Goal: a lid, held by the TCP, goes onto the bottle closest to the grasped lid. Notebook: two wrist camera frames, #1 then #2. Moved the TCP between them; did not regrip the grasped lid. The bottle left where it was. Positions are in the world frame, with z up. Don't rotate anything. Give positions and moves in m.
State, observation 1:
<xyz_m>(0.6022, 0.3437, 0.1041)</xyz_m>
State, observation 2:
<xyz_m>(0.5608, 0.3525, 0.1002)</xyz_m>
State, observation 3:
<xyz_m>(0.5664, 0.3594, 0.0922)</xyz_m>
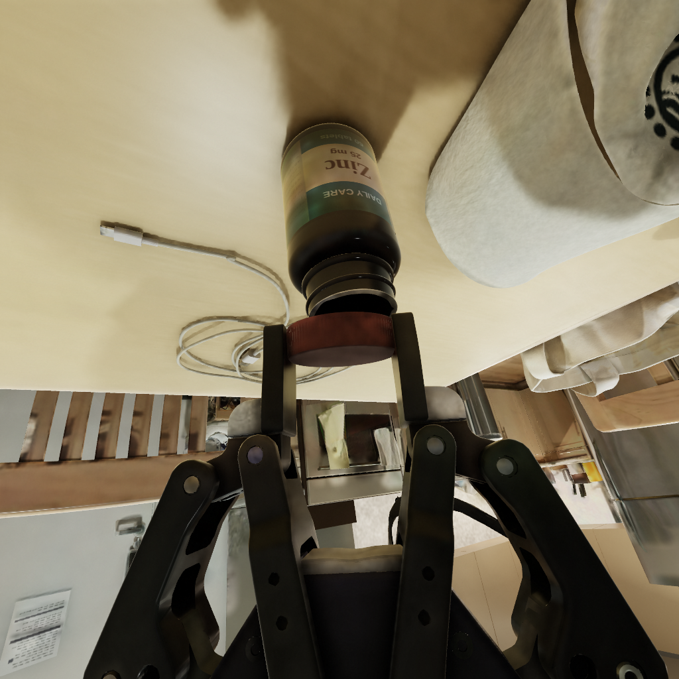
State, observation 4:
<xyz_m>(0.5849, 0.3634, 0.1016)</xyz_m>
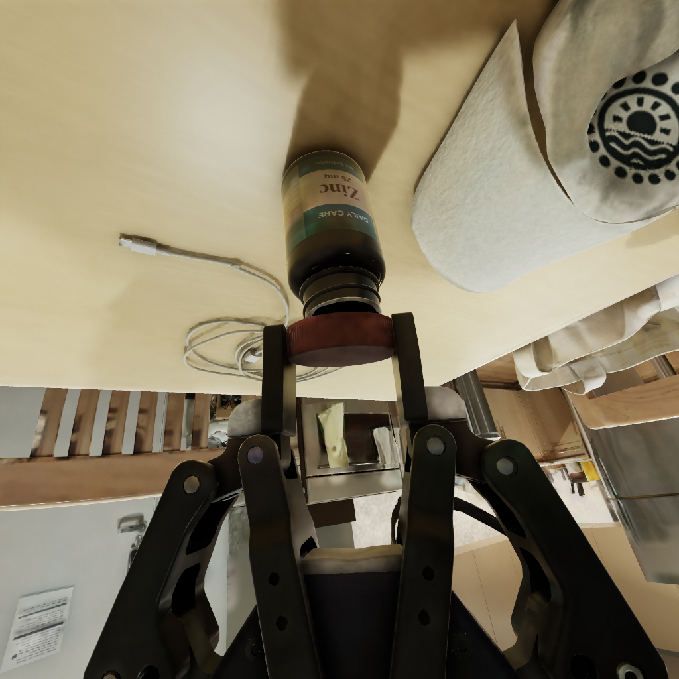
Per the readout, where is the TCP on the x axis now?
0.5849 m
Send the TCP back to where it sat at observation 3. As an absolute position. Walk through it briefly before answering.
Now at (0.5849, 0.3634, 0.1016)
Move by (-0.0185, -0.0040, -0.0094)
x: 0.5849 - 0.0185 = 0.5664
y: 0.3634 - 0.0040 = 0.3594
z: 0.1016 - 0.0094 = 0.0922
Answer: (0.5664, 0.3594, 0.0922)
